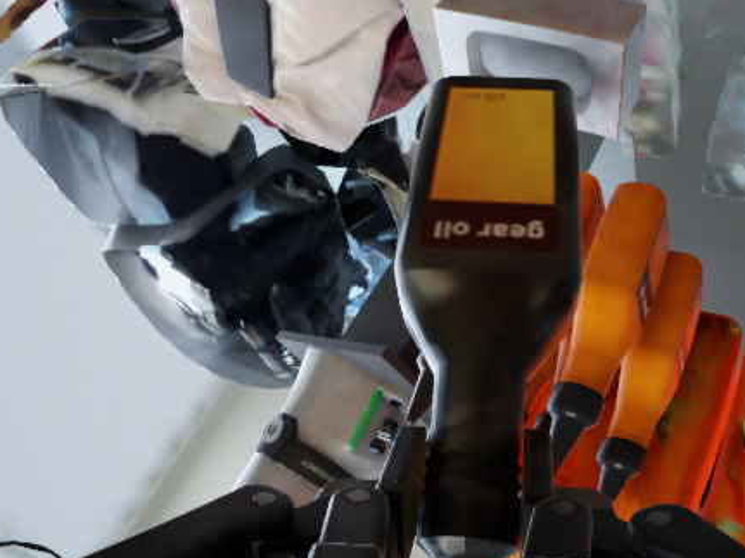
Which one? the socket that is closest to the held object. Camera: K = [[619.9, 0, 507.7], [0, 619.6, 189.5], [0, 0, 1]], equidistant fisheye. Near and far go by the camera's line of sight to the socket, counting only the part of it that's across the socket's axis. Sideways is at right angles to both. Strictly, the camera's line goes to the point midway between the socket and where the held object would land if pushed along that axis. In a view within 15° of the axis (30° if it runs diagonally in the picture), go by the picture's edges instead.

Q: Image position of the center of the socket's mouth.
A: [527, 72]
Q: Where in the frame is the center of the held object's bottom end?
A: [503, 107]
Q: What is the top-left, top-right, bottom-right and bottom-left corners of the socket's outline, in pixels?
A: [463, 26], [592, 52], [589, 119], [471, 91]
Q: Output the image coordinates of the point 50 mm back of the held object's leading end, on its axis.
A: [495, 194]
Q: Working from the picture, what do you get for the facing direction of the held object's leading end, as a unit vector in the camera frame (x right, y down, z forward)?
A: [0.05, -0.72, 0.70]
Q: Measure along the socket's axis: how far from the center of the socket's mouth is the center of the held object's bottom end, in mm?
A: 24.6 mm
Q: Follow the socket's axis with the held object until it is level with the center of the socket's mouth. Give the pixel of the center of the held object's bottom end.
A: [526, 73]
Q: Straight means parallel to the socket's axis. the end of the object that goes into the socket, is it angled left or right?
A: left
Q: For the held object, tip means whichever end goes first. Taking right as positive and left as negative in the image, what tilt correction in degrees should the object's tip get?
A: 18°
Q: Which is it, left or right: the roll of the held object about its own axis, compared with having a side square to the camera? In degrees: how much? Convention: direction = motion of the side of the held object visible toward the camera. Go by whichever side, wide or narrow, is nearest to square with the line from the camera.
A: Left, 4 degrees
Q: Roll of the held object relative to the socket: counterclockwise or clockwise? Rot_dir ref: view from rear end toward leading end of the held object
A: Clockwise
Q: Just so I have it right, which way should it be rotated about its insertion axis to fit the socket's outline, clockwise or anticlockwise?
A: Anticlockwise
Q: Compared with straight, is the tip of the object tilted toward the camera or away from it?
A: The tip is tilted 13° away from the camera.
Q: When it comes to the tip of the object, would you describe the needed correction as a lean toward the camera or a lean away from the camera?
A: Toward
